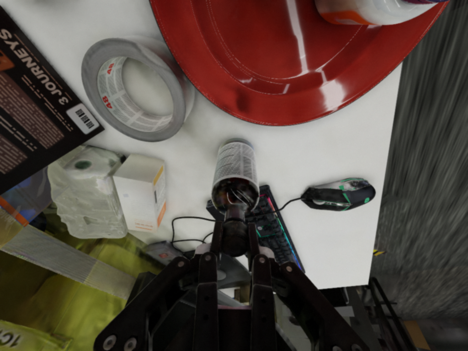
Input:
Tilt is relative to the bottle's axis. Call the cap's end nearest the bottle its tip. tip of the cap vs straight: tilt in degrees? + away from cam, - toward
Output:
+21.4°

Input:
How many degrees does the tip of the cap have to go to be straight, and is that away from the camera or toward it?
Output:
21.4°, toward the camera

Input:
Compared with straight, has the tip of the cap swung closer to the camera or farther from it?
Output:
farther

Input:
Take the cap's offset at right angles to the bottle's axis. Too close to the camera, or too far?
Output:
Too close.
